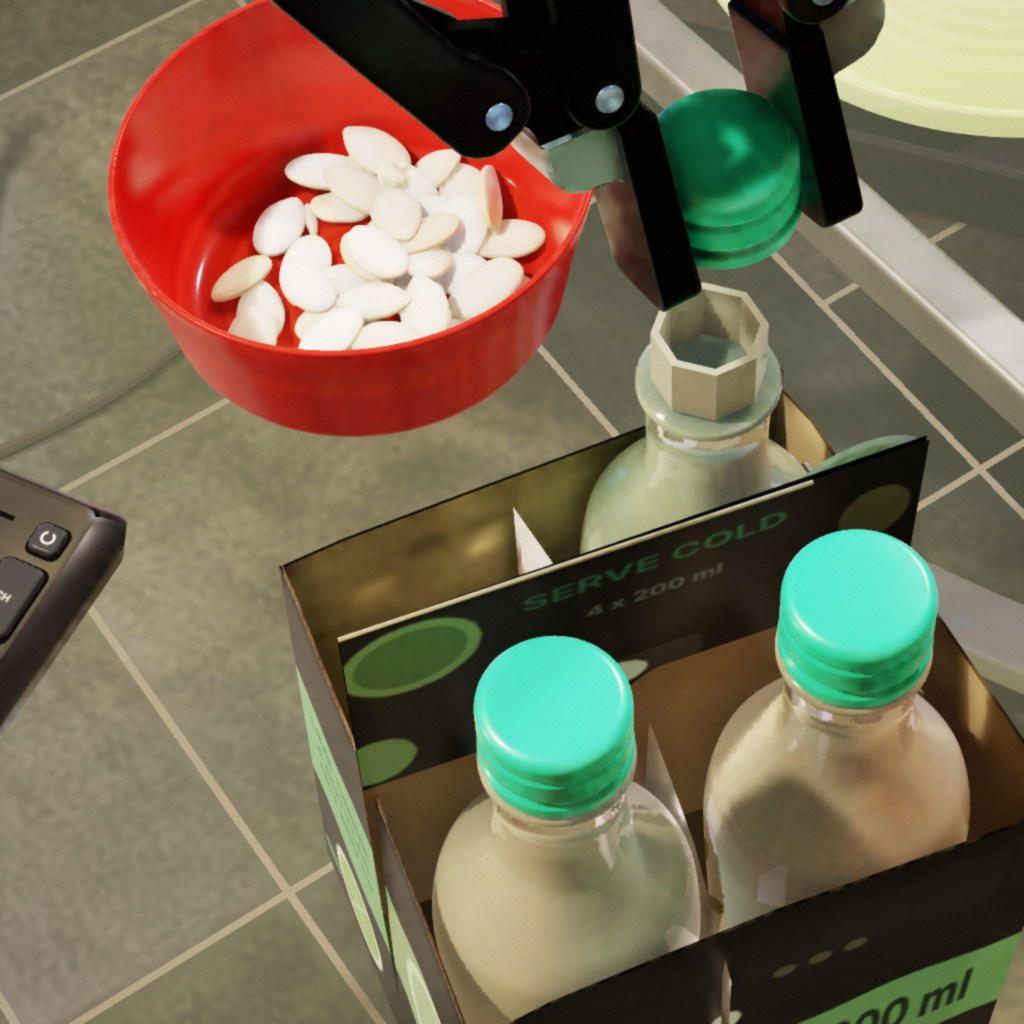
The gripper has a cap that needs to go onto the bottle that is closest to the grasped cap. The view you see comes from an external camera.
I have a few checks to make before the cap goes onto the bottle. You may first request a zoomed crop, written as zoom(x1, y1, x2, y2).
zoom(540, 130, 870, 460)
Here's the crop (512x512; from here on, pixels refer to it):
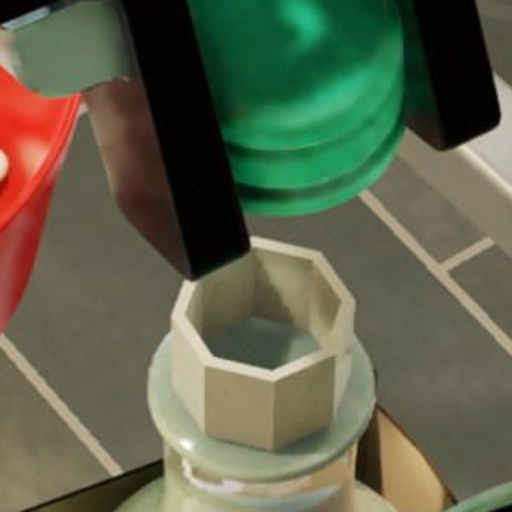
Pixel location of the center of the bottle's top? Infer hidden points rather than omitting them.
(263, 307)
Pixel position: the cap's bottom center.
(285, 121)
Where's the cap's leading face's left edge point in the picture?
(165, 123)
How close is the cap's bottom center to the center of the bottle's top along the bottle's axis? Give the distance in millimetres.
31.5 mm
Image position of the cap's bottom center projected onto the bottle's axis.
(267, 127)
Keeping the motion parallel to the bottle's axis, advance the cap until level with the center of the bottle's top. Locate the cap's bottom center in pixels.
(280, 301)
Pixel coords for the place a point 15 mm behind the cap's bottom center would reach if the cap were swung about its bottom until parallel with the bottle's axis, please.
(288, 27)
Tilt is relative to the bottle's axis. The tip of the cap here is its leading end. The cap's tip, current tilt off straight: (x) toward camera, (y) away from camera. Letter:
y
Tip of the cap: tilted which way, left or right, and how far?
4° to the right
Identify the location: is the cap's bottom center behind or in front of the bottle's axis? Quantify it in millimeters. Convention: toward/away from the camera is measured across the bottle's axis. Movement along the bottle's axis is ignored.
behind, 0.9 mm
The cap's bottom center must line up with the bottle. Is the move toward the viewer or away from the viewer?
toward
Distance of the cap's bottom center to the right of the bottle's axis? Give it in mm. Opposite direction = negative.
2.0
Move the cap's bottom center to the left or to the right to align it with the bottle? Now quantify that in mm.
left, 2.0 mm
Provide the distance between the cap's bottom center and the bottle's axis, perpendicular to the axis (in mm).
2.2 mm
